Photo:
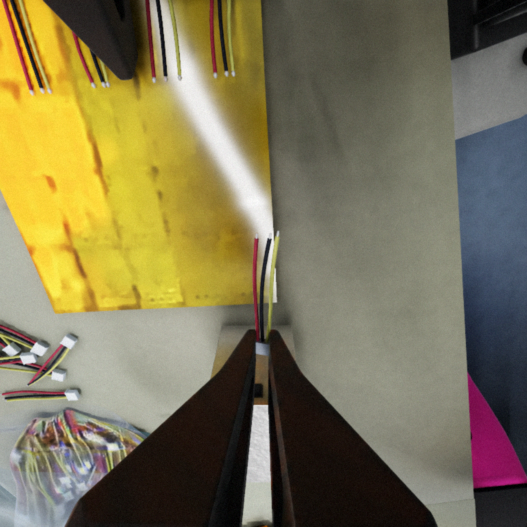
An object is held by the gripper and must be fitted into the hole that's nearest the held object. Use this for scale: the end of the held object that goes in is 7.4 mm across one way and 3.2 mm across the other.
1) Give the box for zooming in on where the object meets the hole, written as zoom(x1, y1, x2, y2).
zoom(160, 250, 330, 420)
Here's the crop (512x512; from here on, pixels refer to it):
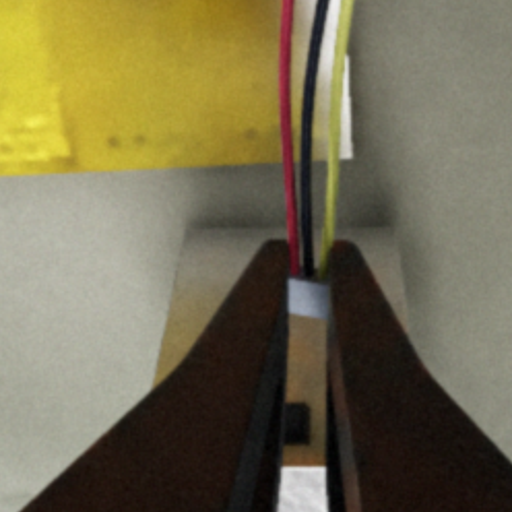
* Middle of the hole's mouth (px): [266, 422]
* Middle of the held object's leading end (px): [308, 310]
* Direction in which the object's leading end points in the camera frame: [-0.01, 0.87, 0.50]
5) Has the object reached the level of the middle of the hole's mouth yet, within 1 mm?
No
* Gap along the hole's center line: 20 mm
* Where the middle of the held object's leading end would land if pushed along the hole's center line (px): [309, 420]
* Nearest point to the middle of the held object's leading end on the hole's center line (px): [262, 312]
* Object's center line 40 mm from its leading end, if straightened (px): [306, 29]
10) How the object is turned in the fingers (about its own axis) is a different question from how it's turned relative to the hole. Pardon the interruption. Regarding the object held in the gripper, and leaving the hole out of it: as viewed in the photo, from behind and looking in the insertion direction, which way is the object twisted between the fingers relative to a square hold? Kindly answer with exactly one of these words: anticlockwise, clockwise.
clockwise
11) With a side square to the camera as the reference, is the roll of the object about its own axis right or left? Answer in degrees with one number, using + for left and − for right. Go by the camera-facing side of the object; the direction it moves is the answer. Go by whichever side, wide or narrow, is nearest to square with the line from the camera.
13
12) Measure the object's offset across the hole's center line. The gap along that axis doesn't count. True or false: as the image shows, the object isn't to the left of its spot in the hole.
True
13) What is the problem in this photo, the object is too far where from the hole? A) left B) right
B
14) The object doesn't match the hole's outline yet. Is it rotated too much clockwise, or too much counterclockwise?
It's rotated too much clockwise.
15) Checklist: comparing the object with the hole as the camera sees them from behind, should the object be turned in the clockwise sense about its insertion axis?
No
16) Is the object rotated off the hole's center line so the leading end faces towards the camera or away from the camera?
Away
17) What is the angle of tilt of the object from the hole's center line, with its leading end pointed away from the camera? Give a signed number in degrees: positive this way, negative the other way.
5
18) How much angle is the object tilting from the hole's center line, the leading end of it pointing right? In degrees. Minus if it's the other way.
-1
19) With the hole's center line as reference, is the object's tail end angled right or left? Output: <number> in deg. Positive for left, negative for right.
-1
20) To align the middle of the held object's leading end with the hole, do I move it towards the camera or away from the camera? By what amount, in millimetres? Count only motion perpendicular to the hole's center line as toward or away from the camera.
0 mm
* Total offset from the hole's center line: 6 mm
